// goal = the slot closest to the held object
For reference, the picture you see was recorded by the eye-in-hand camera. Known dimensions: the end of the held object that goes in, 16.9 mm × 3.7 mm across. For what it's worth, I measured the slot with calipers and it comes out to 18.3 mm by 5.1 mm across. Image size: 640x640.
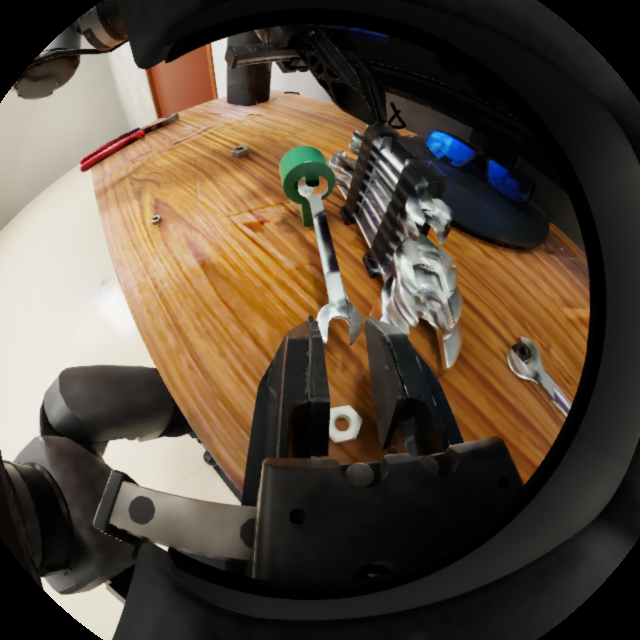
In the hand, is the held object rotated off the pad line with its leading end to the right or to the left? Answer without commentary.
left
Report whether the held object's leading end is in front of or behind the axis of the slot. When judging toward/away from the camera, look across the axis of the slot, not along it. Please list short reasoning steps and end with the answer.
Leading end at x=311, y=178, slot at x=309, y=184
Gap along the axis ≈ 1.5 mm
Pushed straight in, it lands at x=310, y=176
Its miss has a component of 6.5 px toward the viewer
Scale that way ≈ 1.36 px/mm
Offset = 6.5 / 1.36 = 4.8 mm
Final answer: in front
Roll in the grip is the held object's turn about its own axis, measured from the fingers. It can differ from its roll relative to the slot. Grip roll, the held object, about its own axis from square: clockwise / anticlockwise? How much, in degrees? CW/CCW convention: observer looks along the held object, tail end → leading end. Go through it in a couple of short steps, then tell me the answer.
Across its leading end, its midline runs from x=301, y=179 to x=321, y=177
Square in the fingers, that would run from x=301, y=178 to x=321, y=177
So it's rolled about 1° anticlockwise
Final answer: anticlockwise, 1 degree
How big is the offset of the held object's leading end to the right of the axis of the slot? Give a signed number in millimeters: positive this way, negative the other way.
2.3
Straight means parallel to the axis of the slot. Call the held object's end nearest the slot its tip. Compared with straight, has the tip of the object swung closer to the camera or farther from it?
closer
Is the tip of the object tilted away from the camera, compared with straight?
No
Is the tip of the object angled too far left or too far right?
Too far right
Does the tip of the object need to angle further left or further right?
Further left
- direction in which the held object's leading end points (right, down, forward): [-0.15, -0.93, 0.34]
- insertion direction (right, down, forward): [-0.22, -0.86, 0.47]
